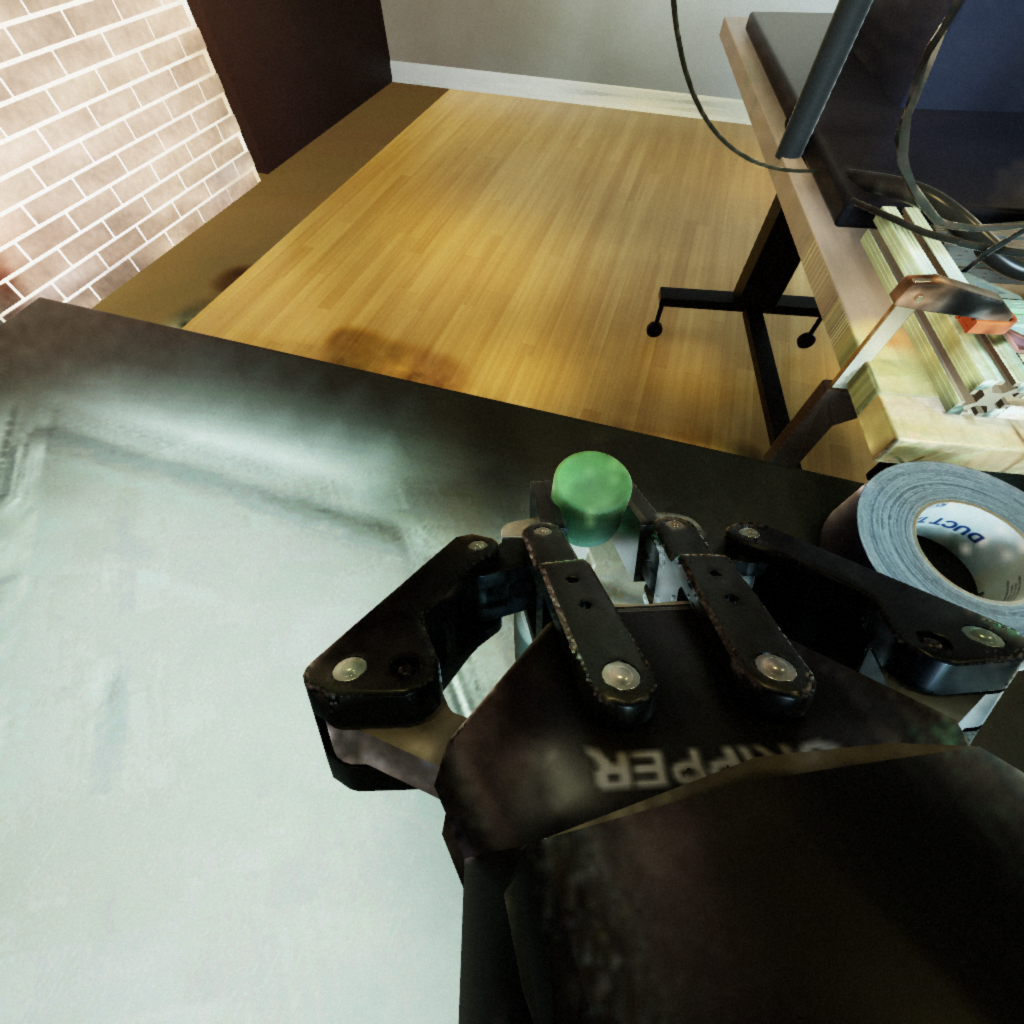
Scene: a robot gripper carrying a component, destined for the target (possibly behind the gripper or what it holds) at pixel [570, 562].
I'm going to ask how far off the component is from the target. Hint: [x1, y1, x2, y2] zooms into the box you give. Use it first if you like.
[500, 440, 670, 610]
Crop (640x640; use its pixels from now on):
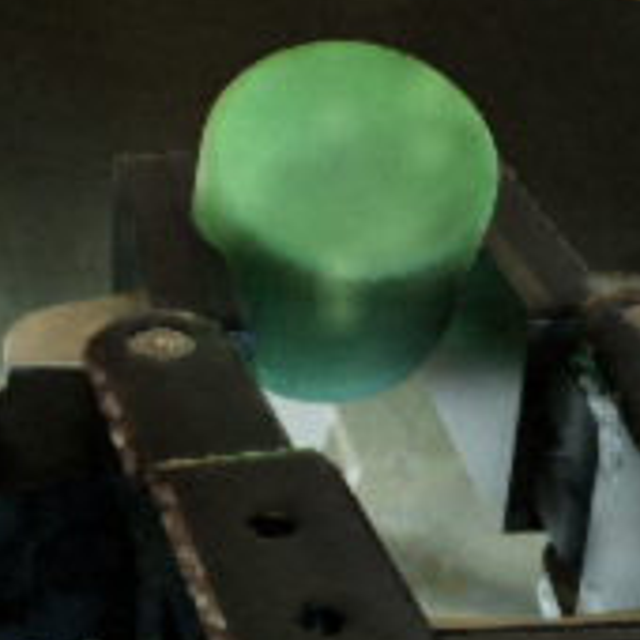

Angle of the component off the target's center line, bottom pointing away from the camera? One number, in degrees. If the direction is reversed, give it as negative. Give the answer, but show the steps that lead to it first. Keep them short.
If it were straight, the component would be seen about 31° from end-on
It's seen about 32° from end-on
Its top leans 32 - 31 = 1° farther from the camera, so its bottom points closer to the camera
Answer: -1

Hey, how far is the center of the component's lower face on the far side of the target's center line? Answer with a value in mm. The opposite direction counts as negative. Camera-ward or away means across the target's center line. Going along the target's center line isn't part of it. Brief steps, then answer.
Bottom at x=315, y=289, target at x=265, y=460
Gap along the axis ≈ 30.1 mm
Pushed straight on, it lands at x=279, y=426
Its miss has a component of 35.7 px farther from the camera
Scale that way ≈ 8.16 px/mm
Offset = 35.7 / 8.16 = 4.4 mm
Answer: 4.4

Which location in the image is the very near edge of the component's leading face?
x=286, y=400

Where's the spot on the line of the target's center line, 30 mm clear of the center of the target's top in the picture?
x=299, y=326

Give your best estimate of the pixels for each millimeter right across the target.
9.2

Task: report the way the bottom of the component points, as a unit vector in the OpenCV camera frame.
[0.00, 0.52, 0.85]

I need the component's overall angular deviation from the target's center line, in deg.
1
